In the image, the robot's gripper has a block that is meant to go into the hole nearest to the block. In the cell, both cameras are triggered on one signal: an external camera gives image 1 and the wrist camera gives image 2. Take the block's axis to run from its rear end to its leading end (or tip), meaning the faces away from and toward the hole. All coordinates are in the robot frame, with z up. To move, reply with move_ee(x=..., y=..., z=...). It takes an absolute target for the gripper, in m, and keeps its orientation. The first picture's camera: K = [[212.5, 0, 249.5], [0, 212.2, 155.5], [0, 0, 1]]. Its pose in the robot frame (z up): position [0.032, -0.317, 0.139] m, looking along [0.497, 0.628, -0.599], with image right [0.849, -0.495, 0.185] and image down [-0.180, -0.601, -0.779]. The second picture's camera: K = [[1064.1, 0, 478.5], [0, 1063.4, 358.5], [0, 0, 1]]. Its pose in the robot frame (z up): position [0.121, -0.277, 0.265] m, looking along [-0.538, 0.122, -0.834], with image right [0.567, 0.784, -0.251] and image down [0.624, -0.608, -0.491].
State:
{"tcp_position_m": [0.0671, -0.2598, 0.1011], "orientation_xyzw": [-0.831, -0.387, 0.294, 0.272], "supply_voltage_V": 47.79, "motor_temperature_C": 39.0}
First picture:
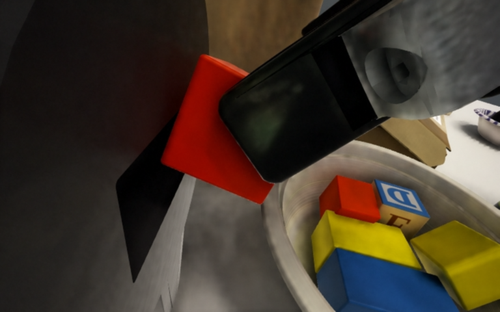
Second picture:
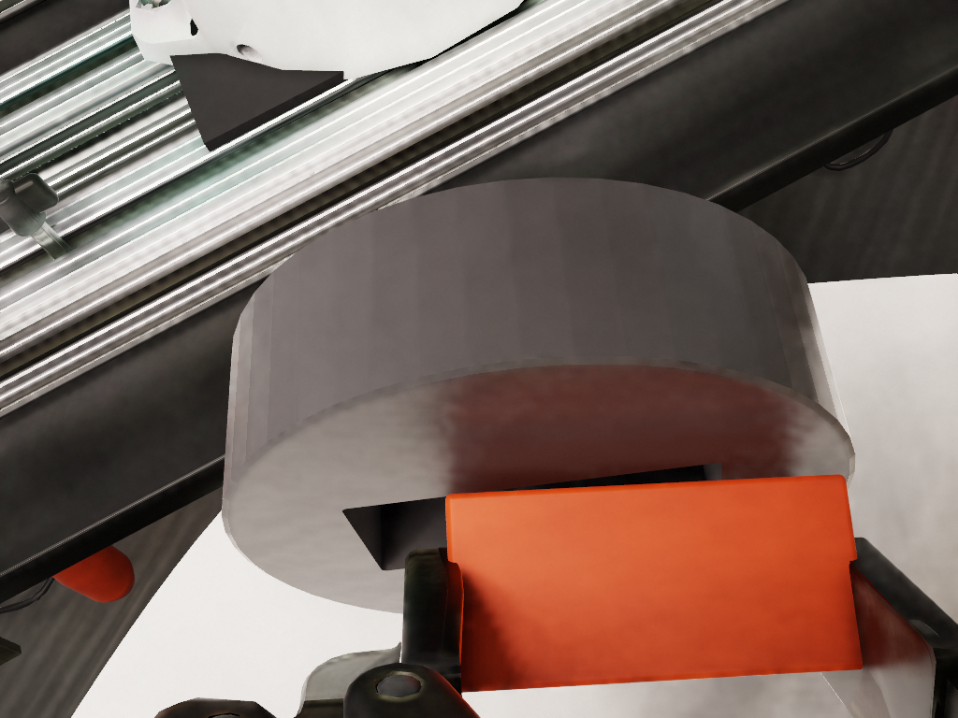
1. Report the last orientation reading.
[-0.831, -0.387, 0.294, 0.272]

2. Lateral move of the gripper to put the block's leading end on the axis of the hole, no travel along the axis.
move_ee(x=0.0577, y=-0.2748, z=0.0872)

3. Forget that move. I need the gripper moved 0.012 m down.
move_ee(x=0.0671, y=-0.2598, z=0.0891)
